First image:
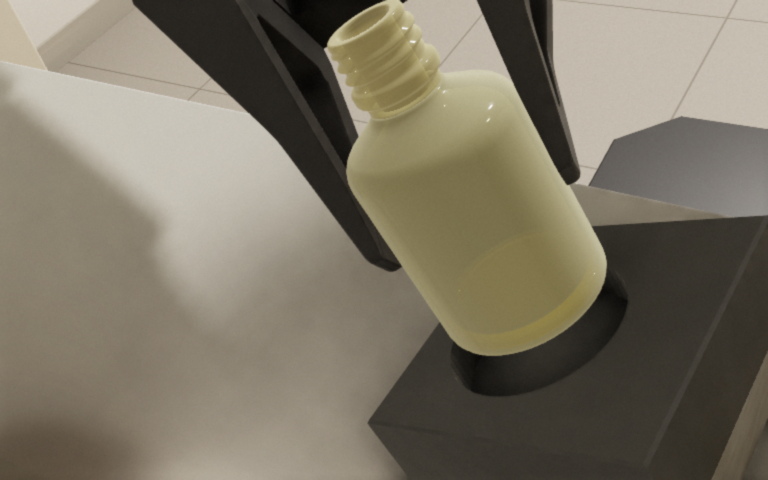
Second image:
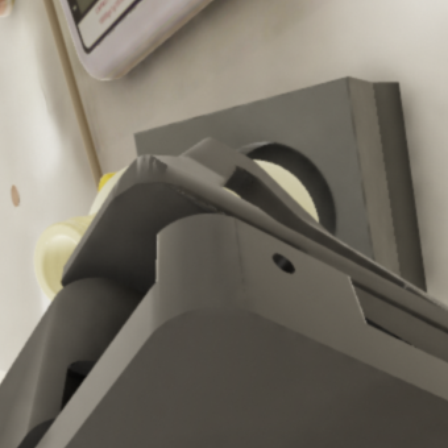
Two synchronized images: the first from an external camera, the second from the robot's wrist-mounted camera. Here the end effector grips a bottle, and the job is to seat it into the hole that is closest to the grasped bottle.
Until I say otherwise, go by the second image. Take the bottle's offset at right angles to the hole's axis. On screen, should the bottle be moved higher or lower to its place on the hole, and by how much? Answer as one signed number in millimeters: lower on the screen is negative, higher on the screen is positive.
+3.1 mm
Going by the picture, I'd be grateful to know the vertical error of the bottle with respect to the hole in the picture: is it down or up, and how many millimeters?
Down, 3.1 mm
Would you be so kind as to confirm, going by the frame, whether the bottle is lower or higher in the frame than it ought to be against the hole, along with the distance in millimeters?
Lower, 3.1 mm
